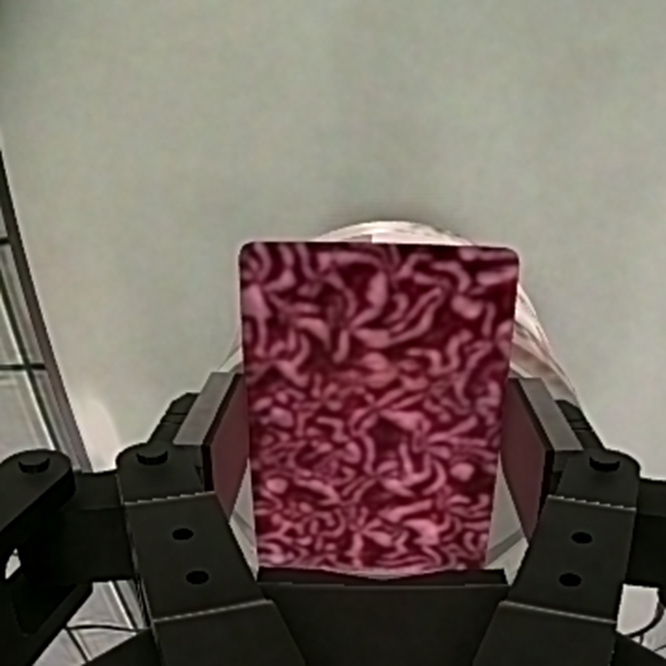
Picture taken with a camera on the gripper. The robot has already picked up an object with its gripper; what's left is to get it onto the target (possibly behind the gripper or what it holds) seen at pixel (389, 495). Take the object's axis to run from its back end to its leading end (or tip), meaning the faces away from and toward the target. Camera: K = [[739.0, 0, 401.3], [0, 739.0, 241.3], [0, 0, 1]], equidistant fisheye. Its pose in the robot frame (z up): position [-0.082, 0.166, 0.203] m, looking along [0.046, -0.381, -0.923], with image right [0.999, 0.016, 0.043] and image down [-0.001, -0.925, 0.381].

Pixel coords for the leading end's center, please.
[372, 428]
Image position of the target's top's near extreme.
[385, 310]
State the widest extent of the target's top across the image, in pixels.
410 px
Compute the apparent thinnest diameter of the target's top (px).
310 px
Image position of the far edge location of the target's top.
[393, 623]
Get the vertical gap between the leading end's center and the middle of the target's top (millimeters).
4.4 mm
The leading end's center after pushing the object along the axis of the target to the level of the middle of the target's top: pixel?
[371, 416]
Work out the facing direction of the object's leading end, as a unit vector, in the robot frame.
[0.00, -0.08, -1.00]
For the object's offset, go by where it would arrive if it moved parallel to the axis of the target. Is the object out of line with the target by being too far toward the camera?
Yes
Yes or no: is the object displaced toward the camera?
Yes
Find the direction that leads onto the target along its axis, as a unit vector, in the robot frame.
[0.00, 0.00, -1.00]
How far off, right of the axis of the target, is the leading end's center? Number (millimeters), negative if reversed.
-3.6
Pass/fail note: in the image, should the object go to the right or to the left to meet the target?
To the right
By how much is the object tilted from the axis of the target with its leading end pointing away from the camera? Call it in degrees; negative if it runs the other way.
5
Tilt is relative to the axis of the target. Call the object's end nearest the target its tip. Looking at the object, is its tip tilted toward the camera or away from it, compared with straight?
away
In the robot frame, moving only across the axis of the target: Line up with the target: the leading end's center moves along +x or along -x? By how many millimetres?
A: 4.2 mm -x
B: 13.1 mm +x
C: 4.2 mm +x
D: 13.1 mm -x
C
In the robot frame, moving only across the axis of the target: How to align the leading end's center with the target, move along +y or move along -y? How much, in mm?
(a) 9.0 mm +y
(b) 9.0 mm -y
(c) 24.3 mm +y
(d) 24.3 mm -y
d
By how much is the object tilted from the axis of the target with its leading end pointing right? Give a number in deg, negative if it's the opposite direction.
0
